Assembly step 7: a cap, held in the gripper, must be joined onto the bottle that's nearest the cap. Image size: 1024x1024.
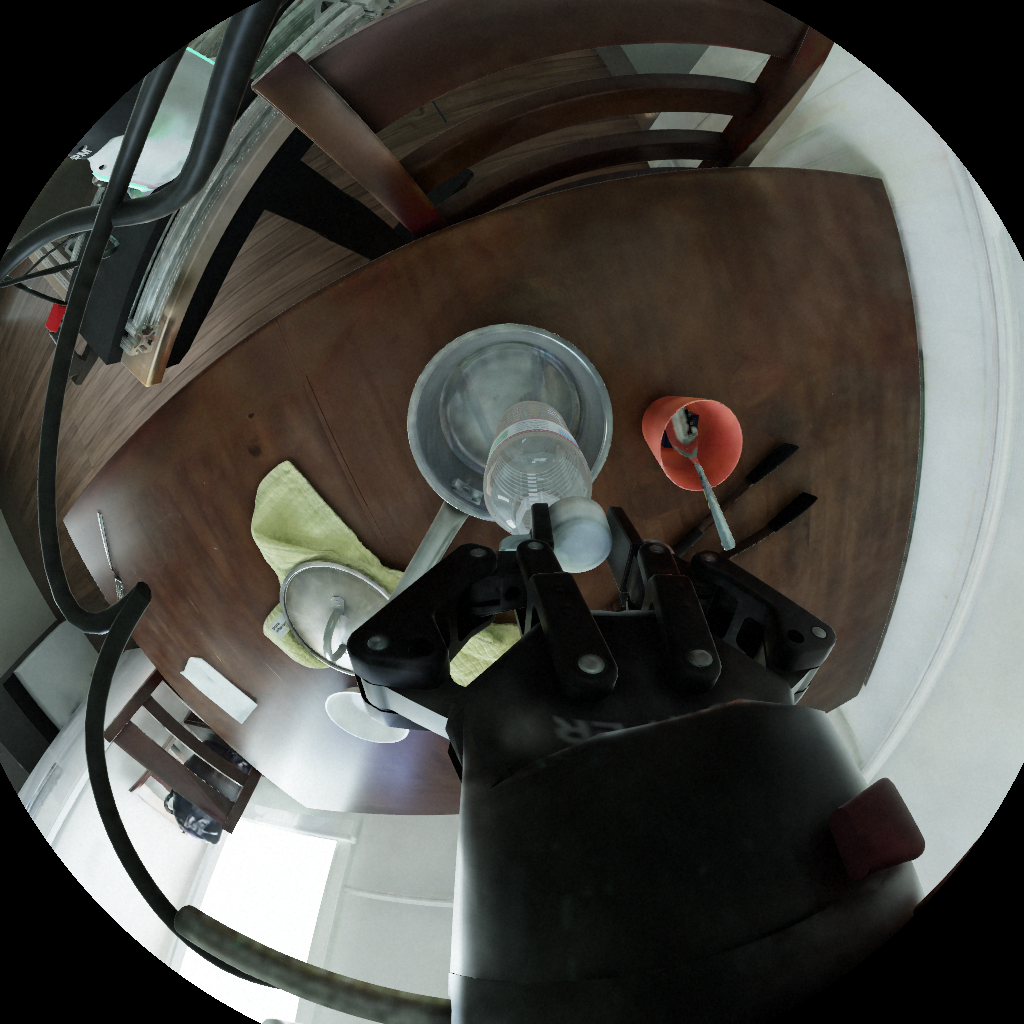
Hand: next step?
Tilt the cap's tail end 7° to the near side, pivoting on its leading end. Shift the cap 14.2 mm left and 2.1 mm to the far side. Then guide it straight on.
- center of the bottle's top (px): [542, 525]
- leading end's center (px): [573, 524]
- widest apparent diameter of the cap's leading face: 66 px
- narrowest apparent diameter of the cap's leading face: 55 px
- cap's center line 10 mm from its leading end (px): [576, 537]
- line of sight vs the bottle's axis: 27°
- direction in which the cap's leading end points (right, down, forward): [0.00, -0.52, 0.85]
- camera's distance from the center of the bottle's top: 18.6 cm
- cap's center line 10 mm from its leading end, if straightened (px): [576, 535]
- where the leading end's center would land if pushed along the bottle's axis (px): [571, 515]
